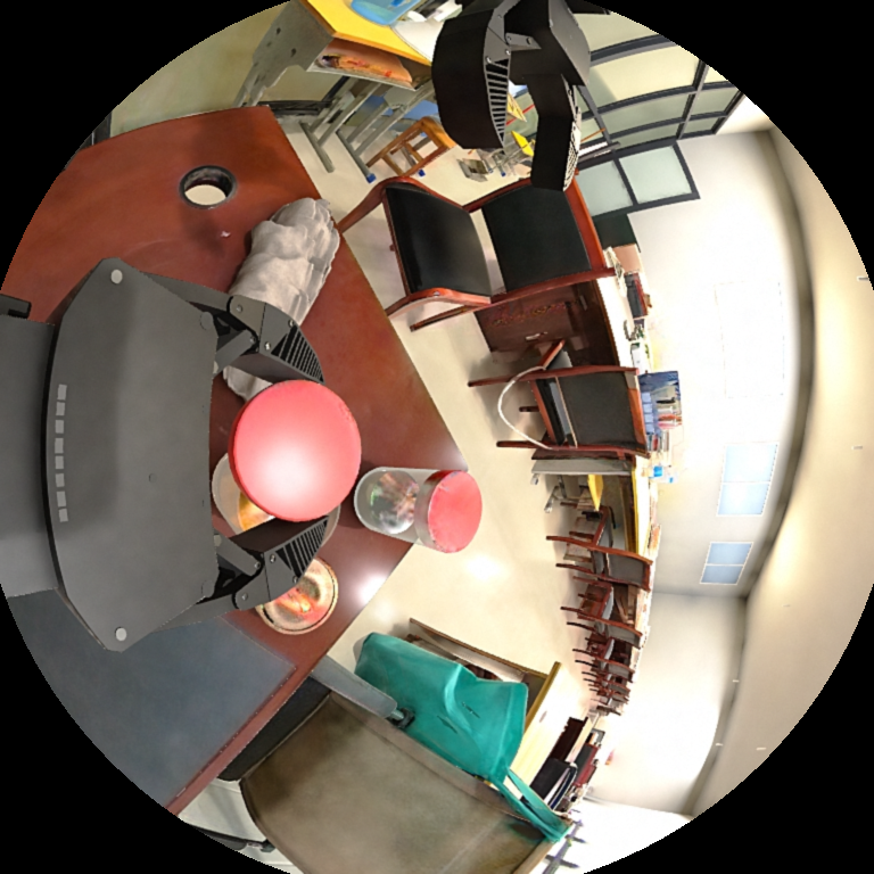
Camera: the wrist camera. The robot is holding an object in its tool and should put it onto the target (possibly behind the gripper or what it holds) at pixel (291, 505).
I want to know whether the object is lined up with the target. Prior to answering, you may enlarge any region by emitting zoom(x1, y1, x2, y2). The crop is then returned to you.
zoom(40, 350, 440, 750)
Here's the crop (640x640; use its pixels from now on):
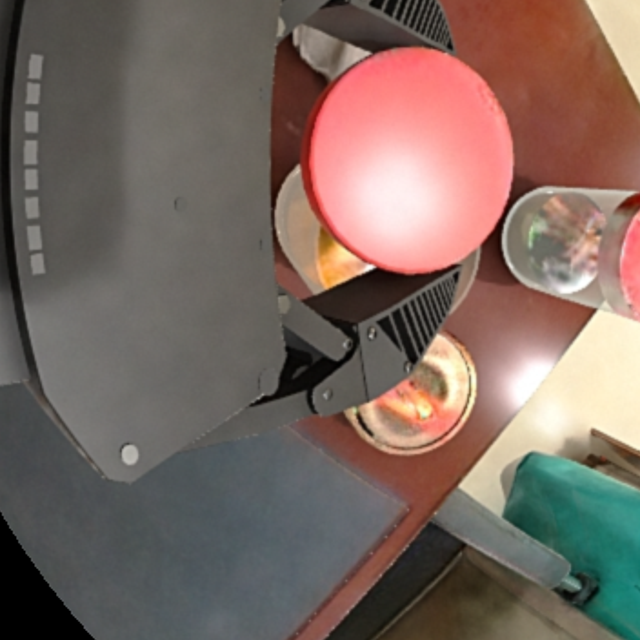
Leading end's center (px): (403,159)
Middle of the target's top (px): (402,247)
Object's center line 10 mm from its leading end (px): (413,159)
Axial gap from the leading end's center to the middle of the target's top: 0.46 cm
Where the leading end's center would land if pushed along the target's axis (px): (398,159)

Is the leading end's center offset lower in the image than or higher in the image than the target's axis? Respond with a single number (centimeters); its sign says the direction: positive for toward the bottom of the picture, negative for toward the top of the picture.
-2.95

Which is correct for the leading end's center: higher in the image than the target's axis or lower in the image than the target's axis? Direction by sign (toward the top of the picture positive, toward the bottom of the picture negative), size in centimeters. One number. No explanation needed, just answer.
2.95
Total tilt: 0°
